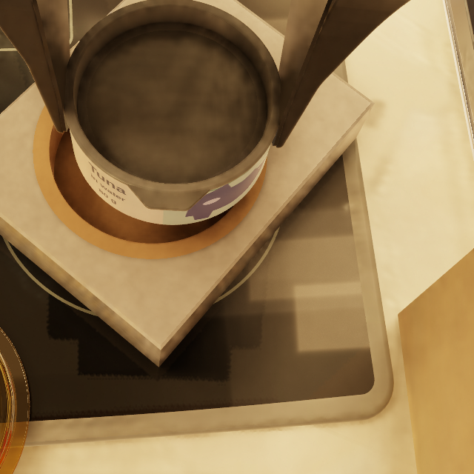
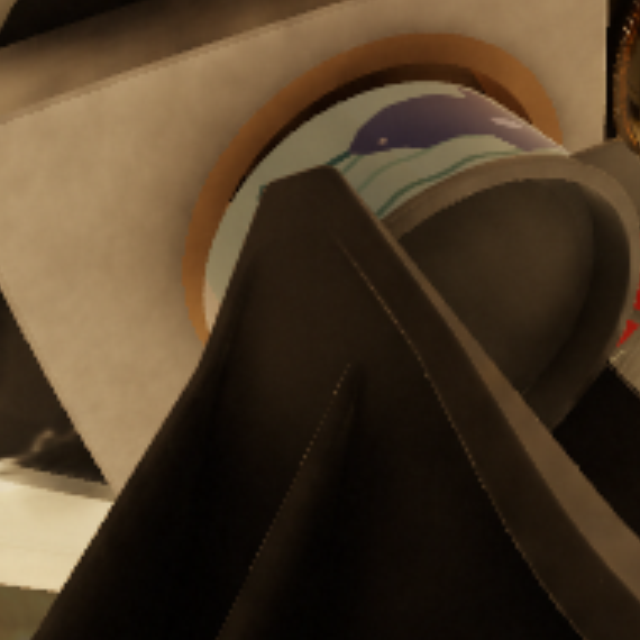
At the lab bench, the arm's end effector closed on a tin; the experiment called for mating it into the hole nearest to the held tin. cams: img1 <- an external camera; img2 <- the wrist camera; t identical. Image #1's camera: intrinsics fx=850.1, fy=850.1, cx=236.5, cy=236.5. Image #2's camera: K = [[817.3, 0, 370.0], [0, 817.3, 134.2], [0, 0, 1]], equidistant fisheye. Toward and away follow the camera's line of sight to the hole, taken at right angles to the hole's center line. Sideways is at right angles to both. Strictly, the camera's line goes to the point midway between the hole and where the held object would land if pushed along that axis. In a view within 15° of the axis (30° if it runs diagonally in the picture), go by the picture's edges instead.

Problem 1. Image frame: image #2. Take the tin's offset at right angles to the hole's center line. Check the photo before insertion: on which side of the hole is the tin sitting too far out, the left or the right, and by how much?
The left, 3.4 mm

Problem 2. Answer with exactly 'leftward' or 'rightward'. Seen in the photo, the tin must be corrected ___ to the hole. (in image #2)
rightward

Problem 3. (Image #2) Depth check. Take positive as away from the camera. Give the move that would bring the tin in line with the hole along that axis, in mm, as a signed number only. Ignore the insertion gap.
+5.6

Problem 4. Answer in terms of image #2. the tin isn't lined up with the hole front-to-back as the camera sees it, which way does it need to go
back, away from the camera

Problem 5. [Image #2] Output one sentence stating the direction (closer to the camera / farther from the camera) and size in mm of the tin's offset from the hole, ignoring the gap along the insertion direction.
The tin is 5.6 mm closer to the camera.
